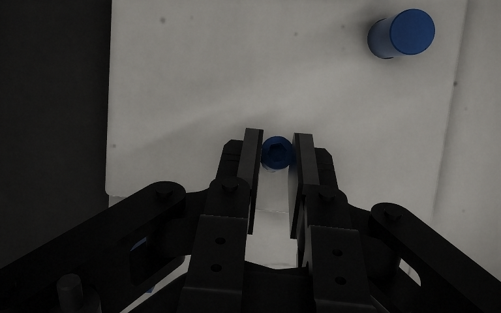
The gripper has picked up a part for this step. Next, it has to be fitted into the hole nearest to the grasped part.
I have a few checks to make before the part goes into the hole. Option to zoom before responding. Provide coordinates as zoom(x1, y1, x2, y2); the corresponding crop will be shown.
zoom(230, 130, 330, 230)
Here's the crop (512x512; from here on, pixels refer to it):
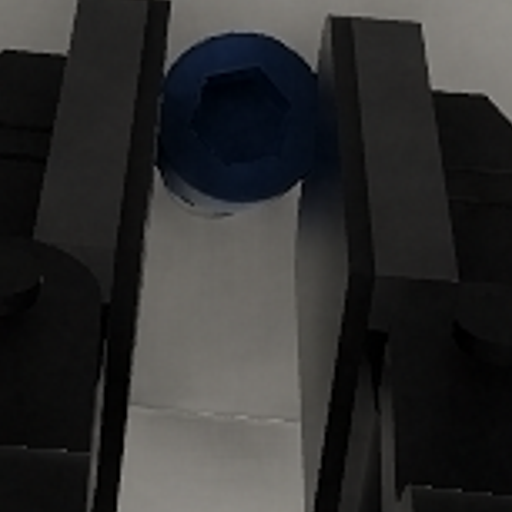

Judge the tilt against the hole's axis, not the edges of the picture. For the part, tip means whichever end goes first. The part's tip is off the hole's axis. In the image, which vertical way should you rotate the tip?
Up

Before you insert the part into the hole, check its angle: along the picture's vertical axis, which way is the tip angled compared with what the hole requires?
Down

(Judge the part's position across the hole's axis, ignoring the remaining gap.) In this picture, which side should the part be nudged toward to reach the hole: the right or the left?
It should be nudged toward the right.

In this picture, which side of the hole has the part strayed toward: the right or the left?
It has strayed toward the left.

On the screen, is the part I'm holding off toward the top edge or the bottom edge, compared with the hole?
top

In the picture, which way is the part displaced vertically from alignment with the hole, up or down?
Up

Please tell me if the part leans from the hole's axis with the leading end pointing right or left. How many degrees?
4 deg left

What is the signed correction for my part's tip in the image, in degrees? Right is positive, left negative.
4°

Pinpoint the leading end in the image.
x=205, y=159

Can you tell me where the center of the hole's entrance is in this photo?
x=212, y=168

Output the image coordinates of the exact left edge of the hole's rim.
x=161, y=168

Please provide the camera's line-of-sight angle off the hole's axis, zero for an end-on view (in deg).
11

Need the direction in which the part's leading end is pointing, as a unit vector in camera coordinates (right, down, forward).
[-0.05, 0.11, 0.99]

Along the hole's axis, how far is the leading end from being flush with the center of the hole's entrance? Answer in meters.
Hard to tell when looking along the axis: probably 0.000 to 0.022 m. A look from the side would settle it.

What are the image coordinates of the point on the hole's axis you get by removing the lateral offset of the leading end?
x=213, y=189

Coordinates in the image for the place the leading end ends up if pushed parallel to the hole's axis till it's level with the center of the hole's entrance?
x=204, y=139

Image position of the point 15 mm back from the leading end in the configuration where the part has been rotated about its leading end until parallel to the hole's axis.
x=207, y=195

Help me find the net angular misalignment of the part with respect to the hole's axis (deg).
17
